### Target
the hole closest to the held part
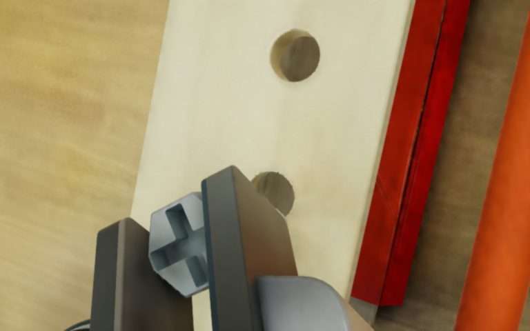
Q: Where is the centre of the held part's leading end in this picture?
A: (275, 224)

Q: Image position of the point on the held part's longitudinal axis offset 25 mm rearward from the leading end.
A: (241, 232)

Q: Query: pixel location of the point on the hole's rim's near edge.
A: (292, 189)

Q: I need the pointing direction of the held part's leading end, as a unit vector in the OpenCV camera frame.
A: [0.33, 0.03, 0.94]

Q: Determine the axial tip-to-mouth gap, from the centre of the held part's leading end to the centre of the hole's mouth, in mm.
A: 7.7 mm

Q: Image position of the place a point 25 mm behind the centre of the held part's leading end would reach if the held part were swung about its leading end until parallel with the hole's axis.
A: (242, 238)

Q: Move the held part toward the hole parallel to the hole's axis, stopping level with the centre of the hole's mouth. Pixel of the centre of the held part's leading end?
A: (283, 221)

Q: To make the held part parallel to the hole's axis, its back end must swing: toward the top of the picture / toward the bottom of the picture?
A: down

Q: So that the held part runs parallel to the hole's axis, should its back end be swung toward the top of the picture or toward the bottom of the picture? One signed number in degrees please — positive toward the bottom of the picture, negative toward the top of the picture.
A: 3

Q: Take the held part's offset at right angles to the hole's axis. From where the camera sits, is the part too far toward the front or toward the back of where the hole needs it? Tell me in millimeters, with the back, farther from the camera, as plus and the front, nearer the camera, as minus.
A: -1.8 mm

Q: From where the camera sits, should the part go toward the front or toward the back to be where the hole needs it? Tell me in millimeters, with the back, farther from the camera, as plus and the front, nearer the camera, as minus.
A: +1.8 mm
